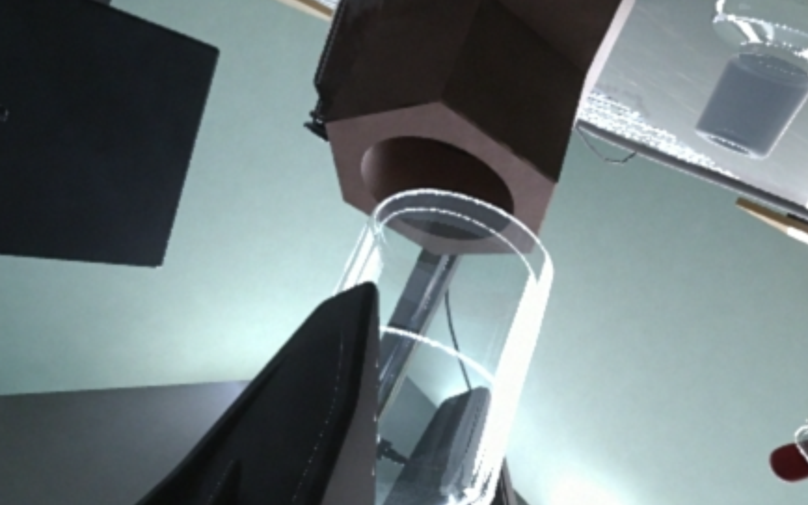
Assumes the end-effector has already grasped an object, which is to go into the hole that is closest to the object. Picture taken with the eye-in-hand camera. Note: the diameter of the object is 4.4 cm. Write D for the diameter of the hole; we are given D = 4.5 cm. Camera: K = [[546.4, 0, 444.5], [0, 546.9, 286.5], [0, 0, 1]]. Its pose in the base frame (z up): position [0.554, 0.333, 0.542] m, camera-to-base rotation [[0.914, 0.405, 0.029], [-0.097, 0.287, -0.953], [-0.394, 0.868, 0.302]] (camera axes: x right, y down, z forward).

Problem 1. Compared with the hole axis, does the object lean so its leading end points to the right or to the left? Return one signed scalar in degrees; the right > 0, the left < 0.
1
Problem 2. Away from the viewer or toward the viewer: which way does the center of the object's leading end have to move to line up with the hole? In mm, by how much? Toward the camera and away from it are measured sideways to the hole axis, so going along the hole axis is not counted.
19.2 mm away
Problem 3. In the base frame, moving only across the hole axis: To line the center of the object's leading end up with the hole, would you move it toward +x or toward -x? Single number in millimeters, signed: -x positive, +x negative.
10.3
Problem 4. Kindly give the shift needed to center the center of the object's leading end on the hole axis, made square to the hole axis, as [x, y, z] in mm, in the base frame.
[-10.3, -13.8, 13.7]
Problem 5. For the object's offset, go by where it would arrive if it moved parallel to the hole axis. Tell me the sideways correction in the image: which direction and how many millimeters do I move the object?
Left, 10.7 mm
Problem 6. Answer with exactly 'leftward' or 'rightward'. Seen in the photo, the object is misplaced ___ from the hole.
rightward
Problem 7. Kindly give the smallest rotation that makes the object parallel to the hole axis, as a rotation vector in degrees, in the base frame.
[0, 1, -1]
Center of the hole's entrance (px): (436,194)
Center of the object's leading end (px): (462,245)
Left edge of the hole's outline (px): (361,166)
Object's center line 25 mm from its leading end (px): (426,341)
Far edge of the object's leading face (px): (445,281)
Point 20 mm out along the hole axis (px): (413,252)
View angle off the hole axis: 56°
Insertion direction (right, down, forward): [0.29, -0.86, 0.42]
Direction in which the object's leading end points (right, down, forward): [0.31, -0.85, 0.42]
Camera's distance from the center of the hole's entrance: 15.7 cm
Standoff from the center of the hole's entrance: 23.9 mm
